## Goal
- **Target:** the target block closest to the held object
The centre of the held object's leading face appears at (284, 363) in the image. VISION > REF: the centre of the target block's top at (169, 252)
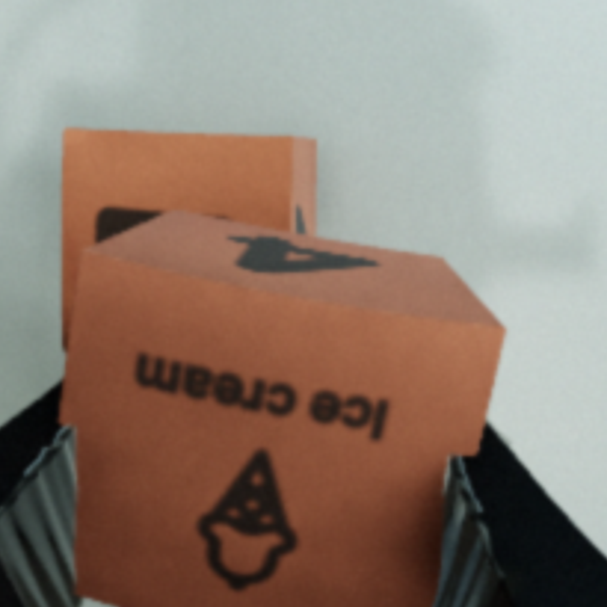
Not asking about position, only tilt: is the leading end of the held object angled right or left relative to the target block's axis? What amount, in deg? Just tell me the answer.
4 degrees left
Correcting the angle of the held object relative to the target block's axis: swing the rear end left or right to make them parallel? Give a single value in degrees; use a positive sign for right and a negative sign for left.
-4
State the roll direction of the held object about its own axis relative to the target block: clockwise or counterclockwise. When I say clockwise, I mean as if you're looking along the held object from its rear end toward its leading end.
Clockwise
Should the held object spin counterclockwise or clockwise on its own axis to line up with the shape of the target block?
Counterclockwise
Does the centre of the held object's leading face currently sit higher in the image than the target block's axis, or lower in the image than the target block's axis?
Lower
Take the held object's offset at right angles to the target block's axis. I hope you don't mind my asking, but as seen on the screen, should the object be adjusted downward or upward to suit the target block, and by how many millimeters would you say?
Upward, 18.2 mm
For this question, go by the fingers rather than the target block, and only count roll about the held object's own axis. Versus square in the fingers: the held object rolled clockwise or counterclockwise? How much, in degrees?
8 degrees clockwise
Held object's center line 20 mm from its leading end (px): (275, 401)
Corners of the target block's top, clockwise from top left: (61, 126), (293, 133), (290, 377), (61, 353)
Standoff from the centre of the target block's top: 12.6 mm
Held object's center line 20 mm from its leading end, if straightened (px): (265, 399)
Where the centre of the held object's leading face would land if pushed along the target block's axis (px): (293, 345)
